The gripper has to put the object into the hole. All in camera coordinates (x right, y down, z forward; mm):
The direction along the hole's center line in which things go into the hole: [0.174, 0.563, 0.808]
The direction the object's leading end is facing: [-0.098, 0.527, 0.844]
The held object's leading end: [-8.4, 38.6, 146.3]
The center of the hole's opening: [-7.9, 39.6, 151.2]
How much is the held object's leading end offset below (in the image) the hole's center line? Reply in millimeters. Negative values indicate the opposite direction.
1.9
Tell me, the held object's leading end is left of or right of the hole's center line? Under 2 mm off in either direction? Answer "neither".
neither
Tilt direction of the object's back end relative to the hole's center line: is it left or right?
Right
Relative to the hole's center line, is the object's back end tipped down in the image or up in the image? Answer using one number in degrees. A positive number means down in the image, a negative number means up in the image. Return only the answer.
3
